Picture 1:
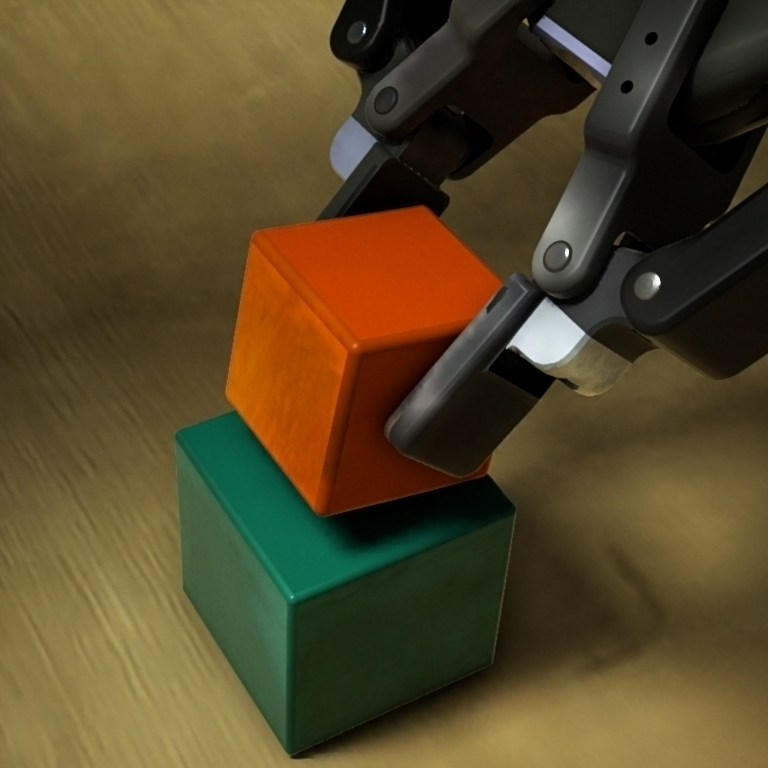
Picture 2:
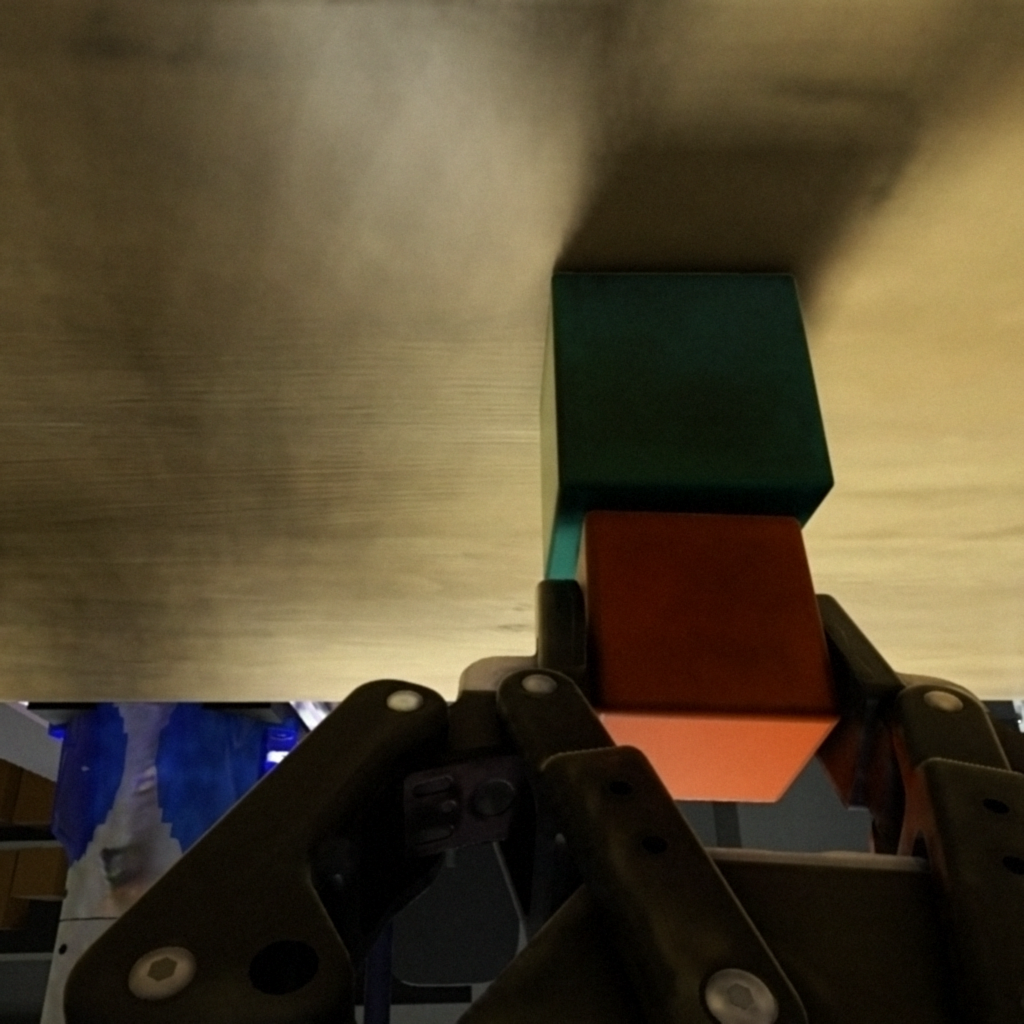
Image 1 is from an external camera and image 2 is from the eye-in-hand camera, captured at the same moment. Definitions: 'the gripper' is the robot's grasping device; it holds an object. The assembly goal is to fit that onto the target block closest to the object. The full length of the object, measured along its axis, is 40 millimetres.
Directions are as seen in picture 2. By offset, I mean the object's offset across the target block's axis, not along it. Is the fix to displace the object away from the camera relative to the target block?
Yes
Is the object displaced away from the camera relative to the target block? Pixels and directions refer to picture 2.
No
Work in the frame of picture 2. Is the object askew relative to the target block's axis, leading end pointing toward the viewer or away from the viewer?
Away
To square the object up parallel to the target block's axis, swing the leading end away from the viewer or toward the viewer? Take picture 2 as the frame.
Toward
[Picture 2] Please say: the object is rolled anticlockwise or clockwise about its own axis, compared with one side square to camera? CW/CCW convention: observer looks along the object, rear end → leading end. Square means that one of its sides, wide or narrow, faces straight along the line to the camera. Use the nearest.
Clockwise
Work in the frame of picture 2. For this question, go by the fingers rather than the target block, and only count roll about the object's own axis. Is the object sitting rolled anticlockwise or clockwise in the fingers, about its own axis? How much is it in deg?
0 degrees
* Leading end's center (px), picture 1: [354, 438]
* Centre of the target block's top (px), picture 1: [343, 467]
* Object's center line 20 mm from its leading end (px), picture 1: [373, 356]
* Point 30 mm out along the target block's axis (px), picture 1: [349, 355]
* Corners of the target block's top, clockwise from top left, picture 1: [171, 429], [388, 350], [521, 507], [290, 603]
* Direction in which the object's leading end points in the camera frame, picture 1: [-0.19, 0.79, 0.58]
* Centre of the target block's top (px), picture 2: [673, 544]
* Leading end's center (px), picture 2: [675, 568]
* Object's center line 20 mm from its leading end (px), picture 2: [684, 659]
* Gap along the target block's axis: 6 mm
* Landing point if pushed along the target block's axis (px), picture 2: [672, 539]
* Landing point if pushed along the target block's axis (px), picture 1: [353, 460]
